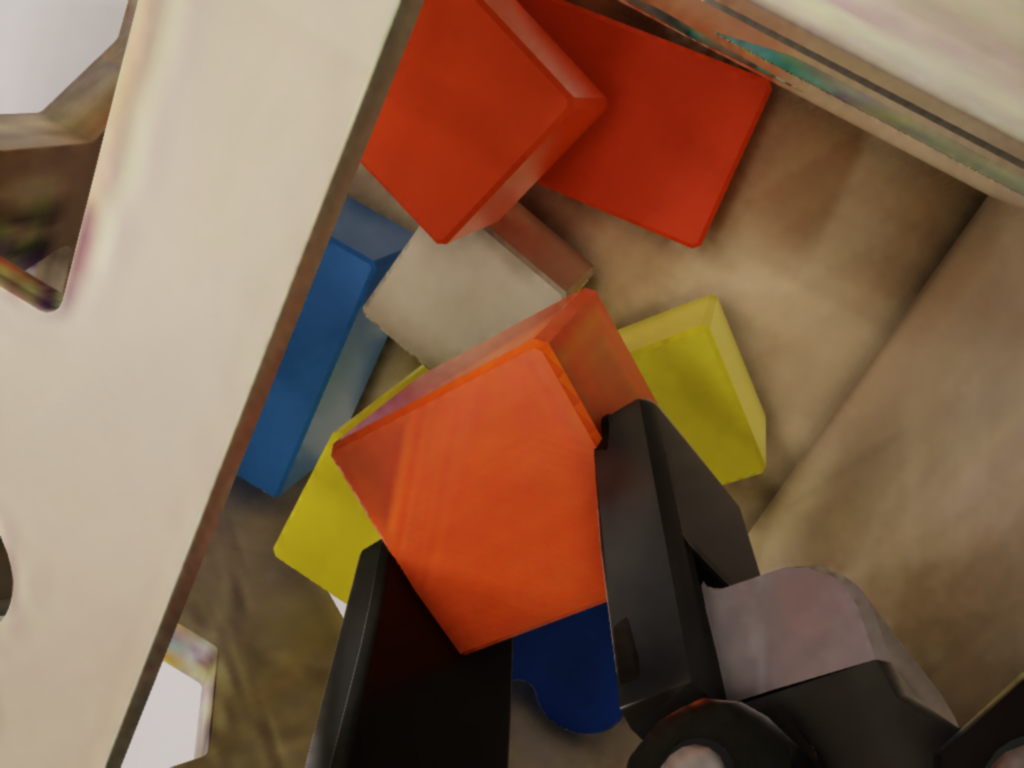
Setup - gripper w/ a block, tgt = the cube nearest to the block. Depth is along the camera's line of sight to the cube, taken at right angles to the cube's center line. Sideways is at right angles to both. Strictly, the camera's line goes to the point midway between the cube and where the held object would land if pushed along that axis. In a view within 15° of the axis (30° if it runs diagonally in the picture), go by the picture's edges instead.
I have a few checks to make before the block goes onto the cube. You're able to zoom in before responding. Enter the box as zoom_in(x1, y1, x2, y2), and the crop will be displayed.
zoom_in(280, 0, 870, 590)
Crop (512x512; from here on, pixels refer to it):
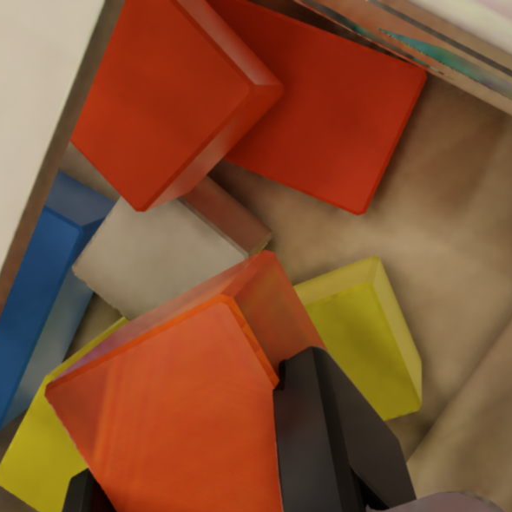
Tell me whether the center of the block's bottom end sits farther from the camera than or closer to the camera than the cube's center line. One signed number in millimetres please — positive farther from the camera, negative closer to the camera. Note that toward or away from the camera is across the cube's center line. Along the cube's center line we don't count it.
-8.8
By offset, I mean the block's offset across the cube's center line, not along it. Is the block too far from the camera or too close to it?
Too close to the camera, by 8.8 mm.
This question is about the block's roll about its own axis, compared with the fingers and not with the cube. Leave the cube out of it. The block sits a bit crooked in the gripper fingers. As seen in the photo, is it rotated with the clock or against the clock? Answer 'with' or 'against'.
with
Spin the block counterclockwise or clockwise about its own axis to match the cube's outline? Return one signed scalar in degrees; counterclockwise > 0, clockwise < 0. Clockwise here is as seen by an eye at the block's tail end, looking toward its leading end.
-5.5
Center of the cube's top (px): x=330, y=369
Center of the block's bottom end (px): x=236, y=367
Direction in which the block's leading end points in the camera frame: [0.26, -0.29, 0.92]
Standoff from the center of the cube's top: 39.6 mm
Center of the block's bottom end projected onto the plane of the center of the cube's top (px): x=279, y=301
